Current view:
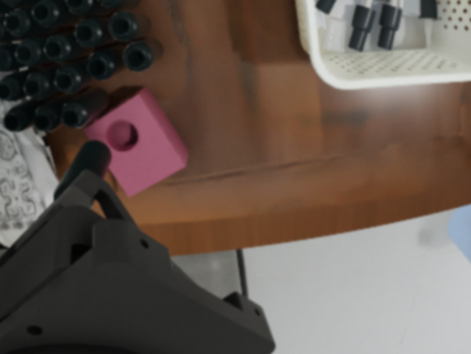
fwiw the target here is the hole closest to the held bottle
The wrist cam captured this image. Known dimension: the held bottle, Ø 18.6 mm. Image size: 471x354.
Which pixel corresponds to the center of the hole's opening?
(121, 135)

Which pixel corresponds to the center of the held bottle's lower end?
(95, 155)

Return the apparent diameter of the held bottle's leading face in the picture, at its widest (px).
33 px

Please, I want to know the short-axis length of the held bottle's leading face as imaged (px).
30 px

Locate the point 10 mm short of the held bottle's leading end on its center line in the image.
(92, 162)

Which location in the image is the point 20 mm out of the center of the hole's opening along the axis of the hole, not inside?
(115, 144)

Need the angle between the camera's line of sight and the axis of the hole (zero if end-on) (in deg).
20°

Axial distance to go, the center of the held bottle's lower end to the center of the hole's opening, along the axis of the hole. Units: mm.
Can't tell exactly at this size: roughly 29 to 58 mm. A closer look would help.

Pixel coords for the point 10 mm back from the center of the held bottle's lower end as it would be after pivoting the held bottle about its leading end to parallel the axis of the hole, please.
(90, 161)

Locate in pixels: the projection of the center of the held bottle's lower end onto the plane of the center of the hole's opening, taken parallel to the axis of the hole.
(117, 130)

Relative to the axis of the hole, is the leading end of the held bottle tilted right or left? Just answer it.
left

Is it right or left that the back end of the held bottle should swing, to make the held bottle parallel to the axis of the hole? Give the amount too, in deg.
left, 5°

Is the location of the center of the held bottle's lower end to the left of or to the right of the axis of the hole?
left

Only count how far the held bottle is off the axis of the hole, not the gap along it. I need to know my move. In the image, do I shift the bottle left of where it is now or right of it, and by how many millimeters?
Right of it, 4 mm
